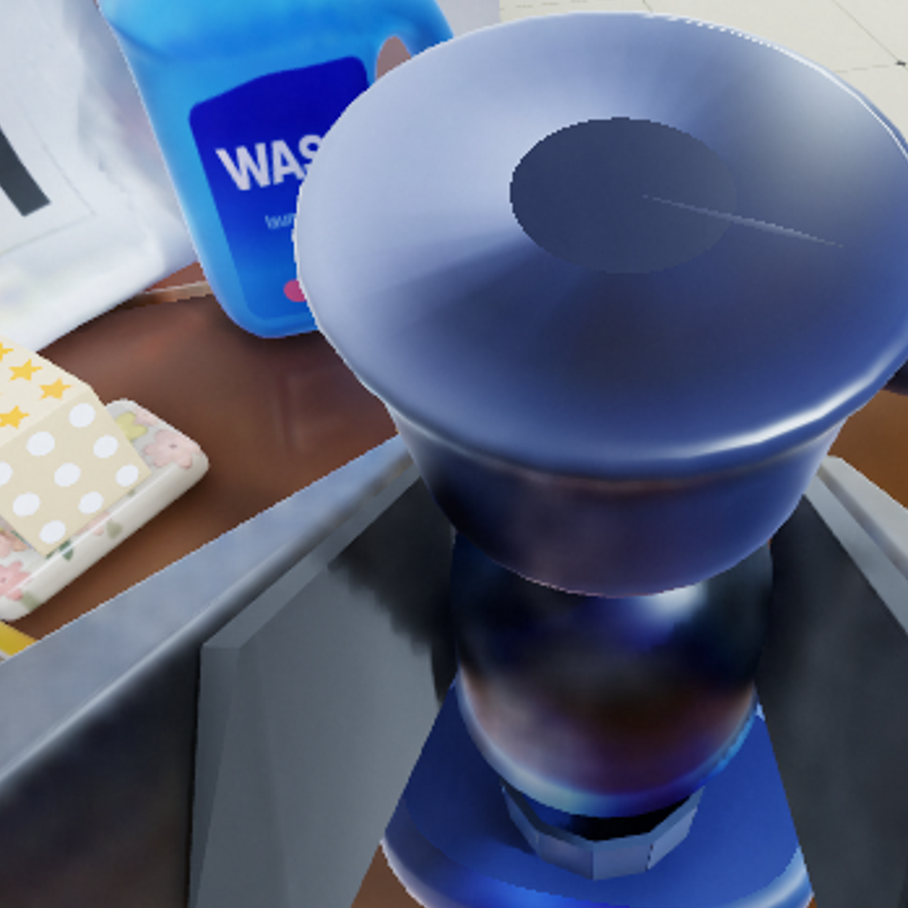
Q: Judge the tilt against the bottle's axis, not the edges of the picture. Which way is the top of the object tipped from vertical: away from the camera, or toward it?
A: toward
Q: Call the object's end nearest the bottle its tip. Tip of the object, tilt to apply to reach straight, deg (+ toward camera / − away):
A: 7°
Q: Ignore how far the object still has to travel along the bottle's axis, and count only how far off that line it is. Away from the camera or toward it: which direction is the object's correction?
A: Toward the camera.
